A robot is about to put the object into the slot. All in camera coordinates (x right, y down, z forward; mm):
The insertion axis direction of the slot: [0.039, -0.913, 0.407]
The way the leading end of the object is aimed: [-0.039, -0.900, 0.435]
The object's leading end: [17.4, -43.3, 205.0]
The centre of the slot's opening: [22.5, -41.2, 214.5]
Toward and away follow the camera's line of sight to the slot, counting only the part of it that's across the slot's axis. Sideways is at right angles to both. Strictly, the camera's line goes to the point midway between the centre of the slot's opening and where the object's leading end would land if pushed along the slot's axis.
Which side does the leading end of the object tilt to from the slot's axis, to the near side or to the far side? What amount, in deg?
1.4 degrees to the far side
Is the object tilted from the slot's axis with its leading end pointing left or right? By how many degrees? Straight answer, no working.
4.6 degrees left
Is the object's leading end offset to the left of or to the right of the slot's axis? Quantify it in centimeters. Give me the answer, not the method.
0.41 cm left
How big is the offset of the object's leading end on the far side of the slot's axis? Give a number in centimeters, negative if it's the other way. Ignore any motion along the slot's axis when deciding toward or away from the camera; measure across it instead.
-1.00
